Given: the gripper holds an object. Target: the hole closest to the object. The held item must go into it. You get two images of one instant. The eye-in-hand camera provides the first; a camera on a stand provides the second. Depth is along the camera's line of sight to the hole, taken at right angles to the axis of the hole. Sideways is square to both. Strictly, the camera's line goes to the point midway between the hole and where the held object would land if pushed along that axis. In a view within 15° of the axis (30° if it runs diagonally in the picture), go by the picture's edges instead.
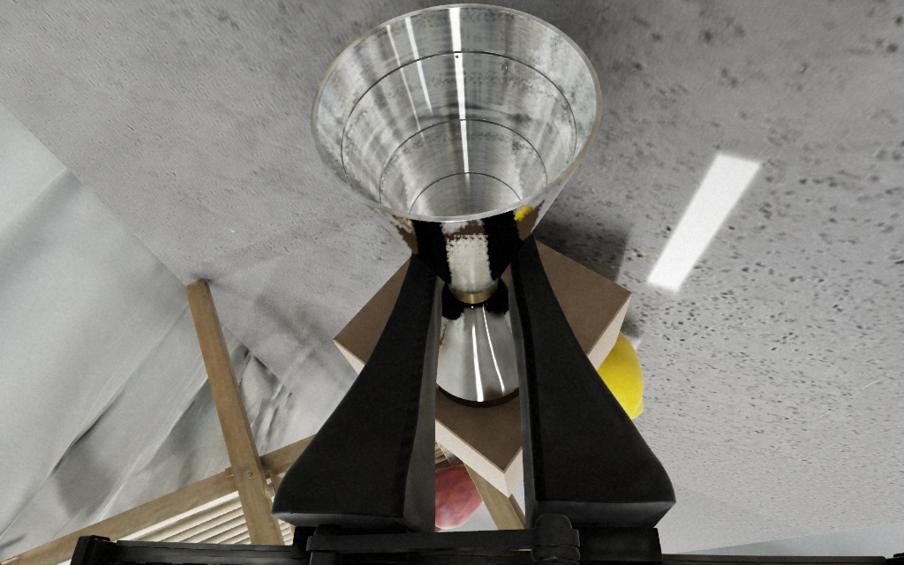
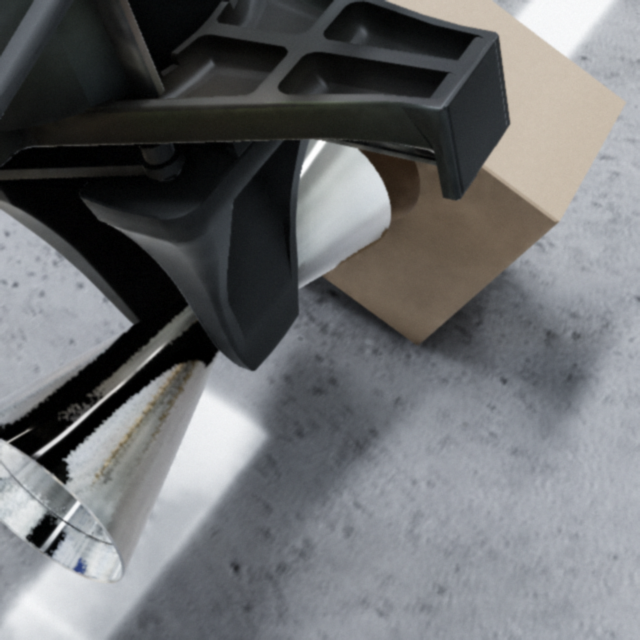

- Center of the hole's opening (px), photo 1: (481, 351)
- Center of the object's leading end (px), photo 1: (479, 342)
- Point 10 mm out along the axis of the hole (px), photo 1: (479, 340)
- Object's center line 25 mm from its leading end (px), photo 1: (476, 314)
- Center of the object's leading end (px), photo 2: (322, 186)
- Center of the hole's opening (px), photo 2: (347, 161)
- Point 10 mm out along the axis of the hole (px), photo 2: (329, 186)
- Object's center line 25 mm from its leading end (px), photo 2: (269, 245)
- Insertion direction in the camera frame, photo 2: [0.48, -0.71, 0.51]
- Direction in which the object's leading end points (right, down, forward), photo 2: [0.53, -0.65, 0.54]
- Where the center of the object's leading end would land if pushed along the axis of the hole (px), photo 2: (345, 155)
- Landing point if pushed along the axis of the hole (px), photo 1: (482, 356)
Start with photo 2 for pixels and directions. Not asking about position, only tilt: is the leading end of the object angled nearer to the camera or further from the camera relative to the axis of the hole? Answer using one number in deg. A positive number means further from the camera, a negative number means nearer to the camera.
2
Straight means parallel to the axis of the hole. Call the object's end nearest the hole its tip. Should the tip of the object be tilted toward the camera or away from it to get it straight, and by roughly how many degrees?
Toward the camera, 2°
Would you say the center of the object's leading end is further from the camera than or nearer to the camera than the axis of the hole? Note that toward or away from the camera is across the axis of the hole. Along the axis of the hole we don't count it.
Nearer
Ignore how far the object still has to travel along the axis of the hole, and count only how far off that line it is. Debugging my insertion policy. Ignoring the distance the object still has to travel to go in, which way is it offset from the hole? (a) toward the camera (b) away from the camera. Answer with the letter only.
a
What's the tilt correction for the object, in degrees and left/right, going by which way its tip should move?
4° left
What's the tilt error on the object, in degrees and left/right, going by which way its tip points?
4° right
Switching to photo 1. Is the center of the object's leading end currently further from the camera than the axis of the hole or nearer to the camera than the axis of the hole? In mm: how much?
2.1 mm nearer
